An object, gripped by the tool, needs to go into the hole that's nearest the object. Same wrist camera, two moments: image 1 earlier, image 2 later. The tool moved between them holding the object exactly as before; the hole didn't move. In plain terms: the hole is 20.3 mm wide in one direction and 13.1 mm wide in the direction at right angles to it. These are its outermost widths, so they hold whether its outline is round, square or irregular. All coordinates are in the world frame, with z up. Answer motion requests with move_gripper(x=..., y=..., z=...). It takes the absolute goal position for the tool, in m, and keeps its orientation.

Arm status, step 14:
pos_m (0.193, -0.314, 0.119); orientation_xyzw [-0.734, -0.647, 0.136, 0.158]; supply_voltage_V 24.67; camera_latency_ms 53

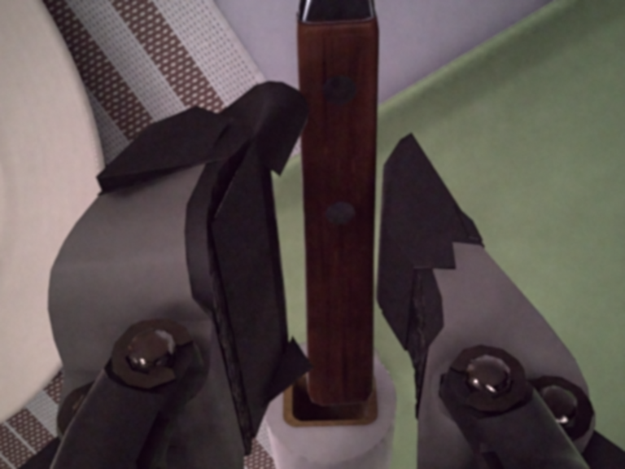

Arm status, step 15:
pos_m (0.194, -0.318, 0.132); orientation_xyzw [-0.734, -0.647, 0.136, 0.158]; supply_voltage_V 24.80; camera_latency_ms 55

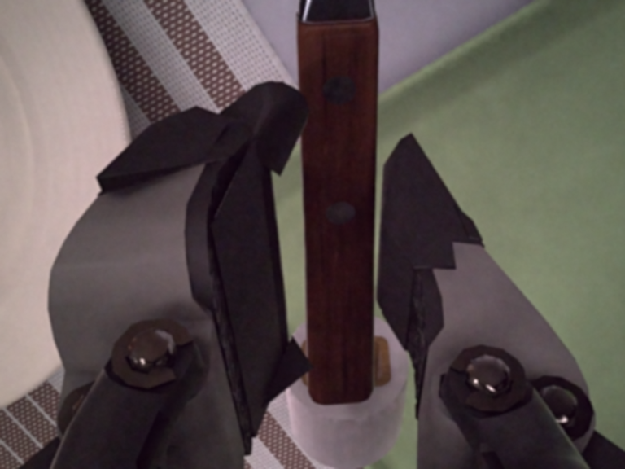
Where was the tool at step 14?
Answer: (0.193, -0.314, 0.119)
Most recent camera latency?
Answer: 55 ms
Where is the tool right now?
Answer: (0.194, -0.318, 0.132)
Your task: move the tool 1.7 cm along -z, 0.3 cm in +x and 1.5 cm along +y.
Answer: move_gripper(x=0.197, y=-0.303, z=0.115)
